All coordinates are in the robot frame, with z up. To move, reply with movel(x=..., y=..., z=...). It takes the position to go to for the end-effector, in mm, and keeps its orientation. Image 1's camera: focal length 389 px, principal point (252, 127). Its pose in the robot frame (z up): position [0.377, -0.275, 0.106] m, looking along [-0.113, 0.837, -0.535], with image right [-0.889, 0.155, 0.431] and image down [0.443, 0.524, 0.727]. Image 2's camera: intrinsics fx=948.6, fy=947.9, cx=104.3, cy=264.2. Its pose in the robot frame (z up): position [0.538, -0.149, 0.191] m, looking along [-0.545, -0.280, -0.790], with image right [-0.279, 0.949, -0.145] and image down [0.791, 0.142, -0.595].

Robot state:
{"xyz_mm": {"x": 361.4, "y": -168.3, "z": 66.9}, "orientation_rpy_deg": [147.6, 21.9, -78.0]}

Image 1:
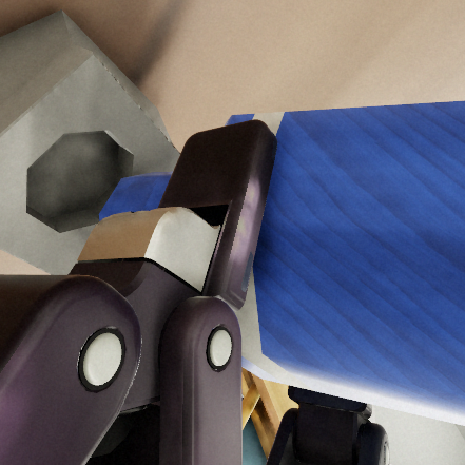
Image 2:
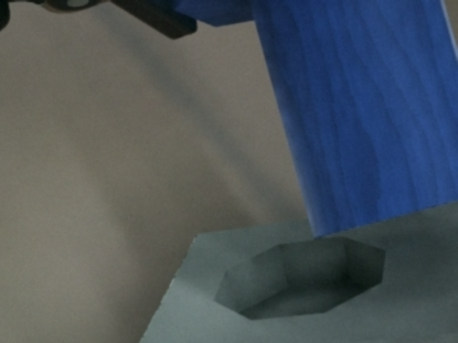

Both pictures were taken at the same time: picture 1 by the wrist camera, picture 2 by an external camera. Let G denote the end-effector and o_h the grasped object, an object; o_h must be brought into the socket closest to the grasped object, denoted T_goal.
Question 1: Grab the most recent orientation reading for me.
[147.6, 21.9, -78.0]
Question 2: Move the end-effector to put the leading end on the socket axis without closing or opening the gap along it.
movel(x=366.0, y=-190.2, z=61.9)
